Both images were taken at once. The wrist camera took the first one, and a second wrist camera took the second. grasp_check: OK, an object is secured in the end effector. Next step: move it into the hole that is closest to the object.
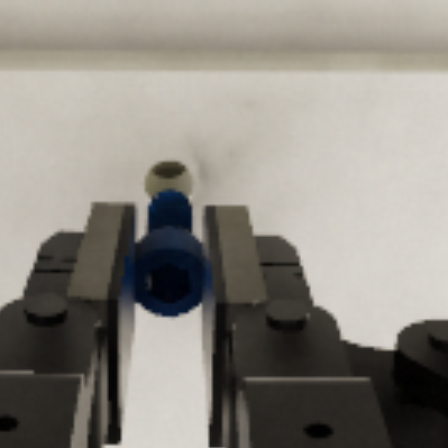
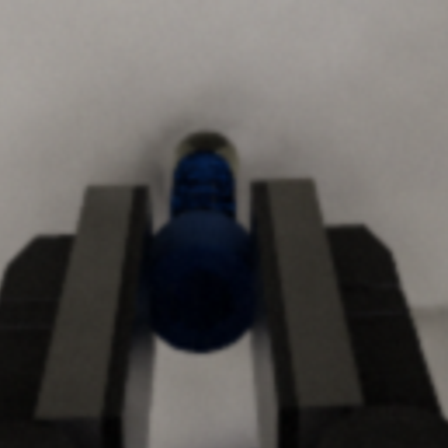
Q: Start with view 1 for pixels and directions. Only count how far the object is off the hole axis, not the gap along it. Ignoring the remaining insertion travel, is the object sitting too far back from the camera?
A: Yes.

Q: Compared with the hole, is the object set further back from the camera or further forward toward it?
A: Further back
